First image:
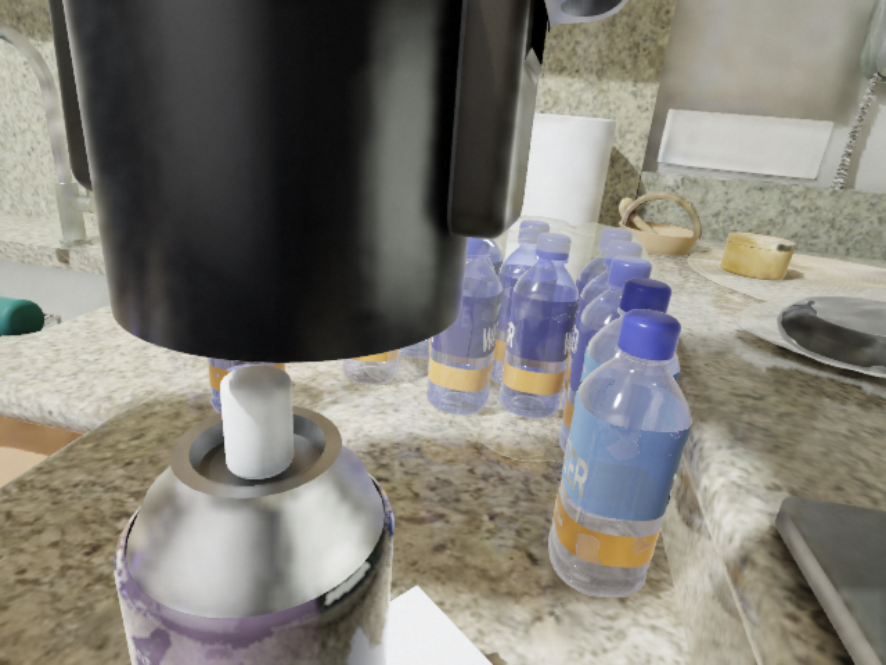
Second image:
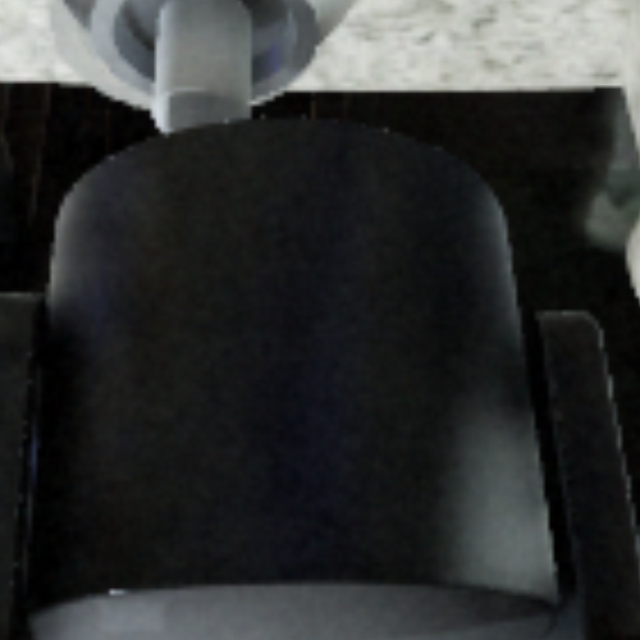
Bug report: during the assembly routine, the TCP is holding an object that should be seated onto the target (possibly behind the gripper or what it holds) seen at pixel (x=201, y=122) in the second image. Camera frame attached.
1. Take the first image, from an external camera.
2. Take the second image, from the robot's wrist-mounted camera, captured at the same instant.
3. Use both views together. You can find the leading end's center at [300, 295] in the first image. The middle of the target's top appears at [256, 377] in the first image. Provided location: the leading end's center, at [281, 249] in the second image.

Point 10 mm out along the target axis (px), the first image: [253, 324]
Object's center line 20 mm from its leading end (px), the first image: [297, 163]
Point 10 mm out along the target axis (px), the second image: [199, 190]
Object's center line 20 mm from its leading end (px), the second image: [285, 406]
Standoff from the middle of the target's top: 17.0 mm
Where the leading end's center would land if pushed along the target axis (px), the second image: [278, 131]
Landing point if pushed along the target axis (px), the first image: [302, 390]
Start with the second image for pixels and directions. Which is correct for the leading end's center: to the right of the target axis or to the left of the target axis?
Right
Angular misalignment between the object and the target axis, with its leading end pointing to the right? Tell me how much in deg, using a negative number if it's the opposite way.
0
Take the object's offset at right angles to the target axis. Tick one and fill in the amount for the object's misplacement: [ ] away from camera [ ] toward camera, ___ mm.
Away from camera, 1.7 mm
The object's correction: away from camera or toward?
Toward the camera.
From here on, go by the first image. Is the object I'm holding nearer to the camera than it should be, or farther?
It's nearer than it should be.
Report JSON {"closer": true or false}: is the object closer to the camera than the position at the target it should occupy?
{"closer": true}
